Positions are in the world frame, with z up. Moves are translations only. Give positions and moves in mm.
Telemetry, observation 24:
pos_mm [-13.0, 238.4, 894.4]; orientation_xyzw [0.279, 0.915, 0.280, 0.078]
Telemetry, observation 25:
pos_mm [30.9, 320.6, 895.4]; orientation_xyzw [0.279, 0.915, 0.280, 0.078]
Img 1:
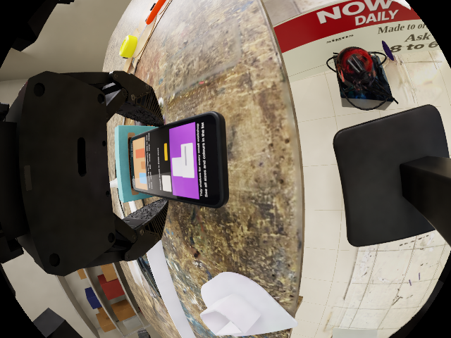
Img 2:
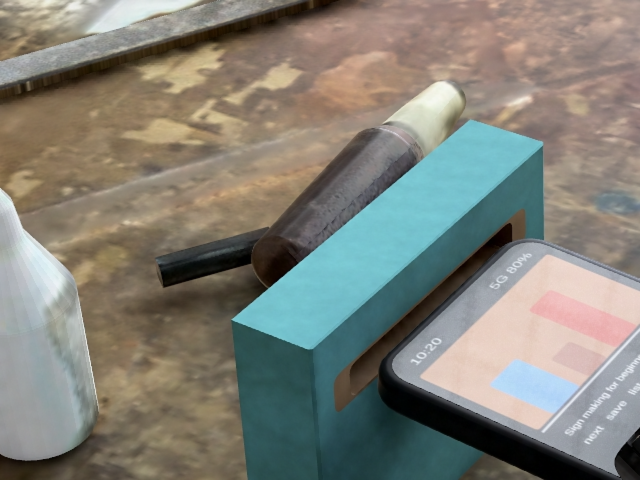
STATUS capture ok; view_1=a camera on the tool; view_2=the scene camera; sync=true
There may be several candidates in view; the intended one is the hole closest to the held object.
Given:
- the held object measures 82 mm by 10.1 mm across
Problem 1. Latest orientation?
[0.279, 0.915, 0.280, 0.078]
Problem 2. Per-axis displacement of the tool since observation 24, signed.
[43.9, 82.2, 1.0]
